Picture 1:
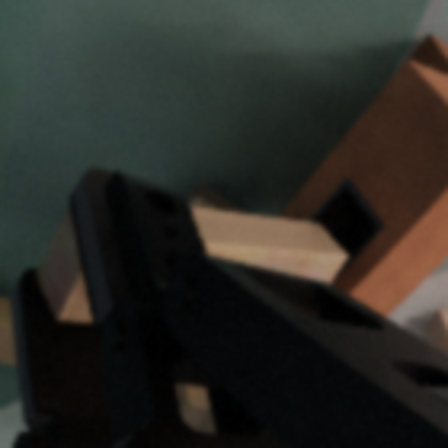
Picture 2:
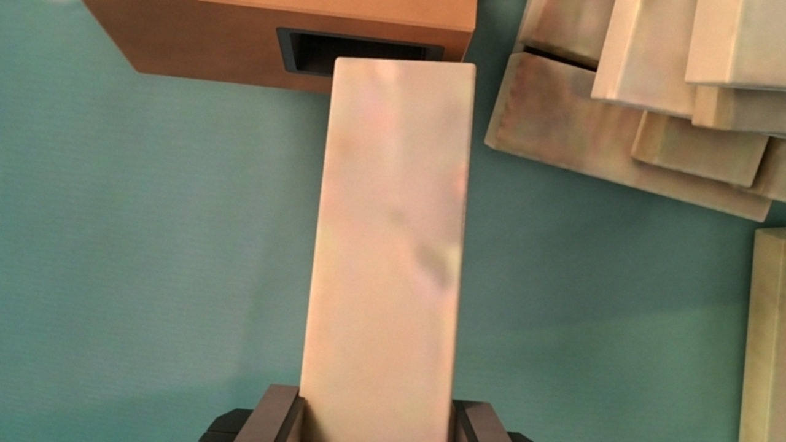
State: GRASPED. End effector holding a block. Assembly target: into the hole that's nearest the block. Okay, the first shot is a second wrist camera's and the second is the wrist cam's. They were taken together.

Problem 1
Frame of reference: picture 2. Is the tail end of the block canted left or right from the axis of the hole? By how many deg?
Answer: 0°
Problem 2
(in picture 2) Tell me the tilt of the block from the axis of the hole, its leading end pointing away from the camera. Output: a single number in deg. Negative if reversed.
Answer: -3
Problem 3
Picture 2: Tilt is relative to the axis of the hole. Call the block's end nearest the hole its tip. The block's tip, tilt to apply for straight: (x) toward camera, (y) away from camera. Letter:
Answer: y
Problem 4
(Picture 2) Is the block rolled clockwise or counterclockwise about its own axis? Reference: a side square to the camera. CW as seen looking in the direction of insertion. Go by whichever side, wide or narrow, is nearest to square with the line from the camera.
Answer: counterclockwise
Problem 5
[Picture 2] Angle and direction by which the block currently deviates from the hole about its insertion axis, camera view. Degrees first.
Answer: 9° counterclockwise
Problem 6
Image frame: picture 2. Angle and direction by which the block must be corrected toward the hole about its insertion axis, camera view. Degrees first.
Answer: 9° clockwise
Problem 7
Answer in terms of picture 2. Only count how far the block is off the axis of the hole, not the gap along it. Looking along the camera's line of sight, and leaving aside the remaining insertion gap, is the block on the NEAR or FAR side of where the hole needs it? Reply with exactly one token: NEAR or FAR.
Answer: NEAR
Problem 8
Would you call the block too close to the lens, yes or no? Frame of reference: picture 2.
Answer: Yes
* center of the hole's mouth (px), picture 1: [331, 239]
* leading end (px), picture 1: [310, 274]
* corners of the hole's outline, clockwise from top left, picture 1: [345, 185], [377, 227], [317, 291], [289, 249]
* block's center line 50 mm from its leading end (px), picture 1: [162, 264]
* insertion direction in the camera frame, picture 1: [0.68, 0.20, 0.70]
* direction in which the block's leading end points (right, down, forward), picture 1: [0.71, 0.23, 0.66]
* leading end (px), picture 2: [407, 74]
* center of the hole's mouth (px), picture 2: [360, 59]
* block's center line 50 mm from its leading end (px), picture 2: [383, 348]
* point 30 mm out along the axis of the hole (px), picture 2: [343, 210]
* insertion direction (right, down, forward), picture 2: [0.09, -0.97, 0.21]
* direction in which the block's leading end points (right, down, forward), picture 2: [0.09, -0.98, 0.15]
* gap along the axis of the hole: 4 mm
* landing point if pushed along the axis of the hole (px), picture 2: [409, 54]
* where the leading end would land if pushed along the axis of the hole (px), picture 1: [320, 273]
